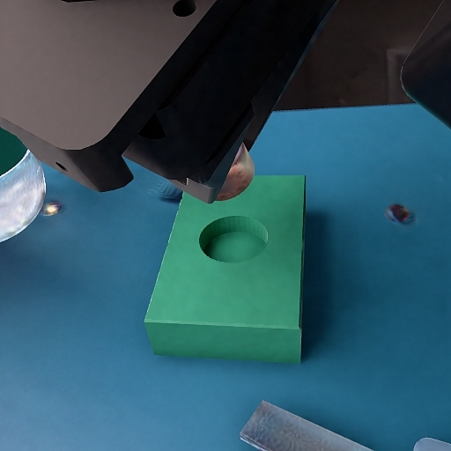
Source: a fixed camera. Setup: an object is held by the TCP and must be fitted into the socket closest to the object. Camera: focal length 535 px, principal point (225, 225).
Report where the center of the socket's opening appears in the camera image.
(233, 237)
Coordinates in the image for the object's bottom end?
(226, 175)
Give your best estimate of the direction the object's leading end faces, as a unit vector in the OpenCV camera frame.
[0.32, 0.51, 0.80]
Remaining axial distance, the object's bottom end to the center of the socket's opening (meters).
0.0304 m
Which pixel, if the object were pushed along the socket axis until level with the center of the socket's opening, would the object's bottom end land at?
(233, 237)
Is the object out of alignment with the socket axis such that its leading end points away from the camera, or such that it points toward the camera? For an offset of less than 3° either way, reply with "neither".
Away
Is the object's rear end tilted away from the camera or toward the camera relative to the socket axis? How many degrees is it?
Toward, 14°
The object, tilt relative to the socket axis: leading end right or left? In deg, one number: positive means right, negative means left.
15
